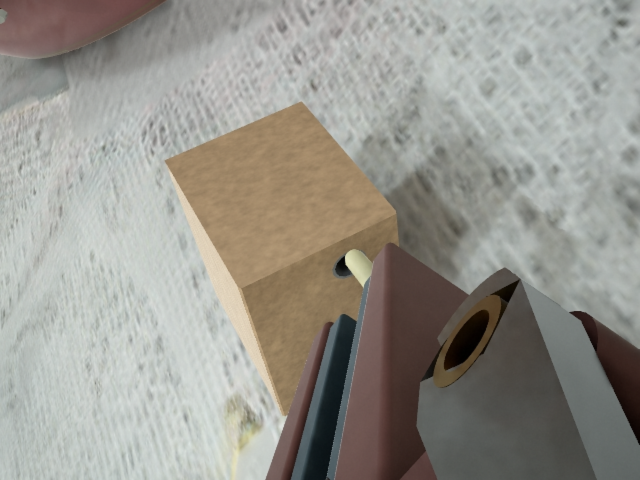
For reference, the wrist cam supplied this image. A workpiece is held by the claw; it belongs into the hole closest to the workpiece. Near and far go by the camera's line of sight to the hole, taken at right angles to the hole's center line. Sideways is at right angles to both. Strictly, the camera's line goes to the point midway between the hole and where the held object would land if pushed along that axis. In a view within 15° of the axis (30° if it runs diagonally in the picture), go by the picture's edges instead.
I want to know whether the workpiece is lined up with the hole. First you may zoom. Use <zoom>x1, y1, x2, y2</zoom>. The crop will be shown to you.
<zoom>290, 160, 420, 290</zoom>
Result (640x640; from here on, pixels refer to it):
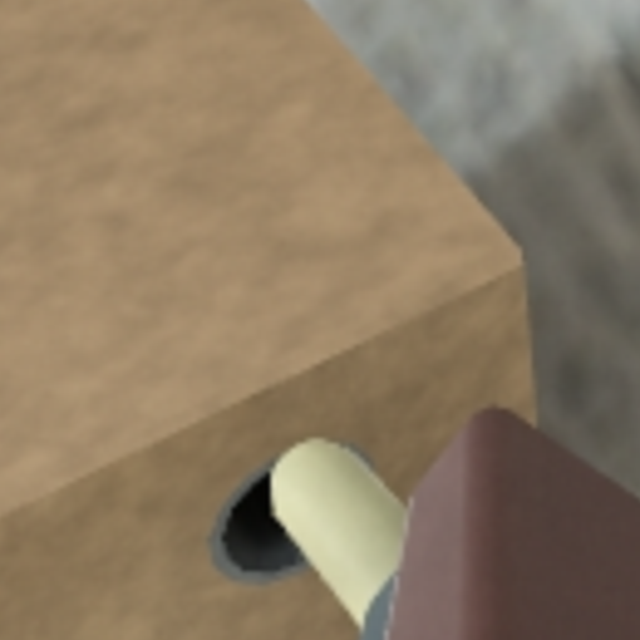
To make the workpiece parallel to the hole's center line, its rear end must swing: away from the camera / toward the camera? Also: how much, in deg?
Toward, 6°
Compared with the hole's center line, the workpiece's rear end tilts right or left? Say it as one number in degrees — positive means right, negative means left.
+3
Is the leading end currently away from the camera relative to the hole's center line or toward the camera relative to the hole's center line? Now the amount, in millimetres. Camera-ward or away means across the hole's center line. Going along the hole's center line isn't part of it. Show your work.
Leading end at (298, 465), hole at (292, 513)
Gap along the axis ≈ 3.8 mm
Pushed straight in, it lands at (247, 396)
Its miss has a component of 121.1 px toward the camera
Scale that way ≈ 16.84 px/mm
Offset = 121.1 / 16.84 = 7.2 mm
Final answer: Toward, 7.2 mm
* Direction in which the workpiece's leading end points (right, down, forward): [-0.53, -0.64, 0.55]
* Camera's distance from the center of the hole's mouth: 13.8 cm
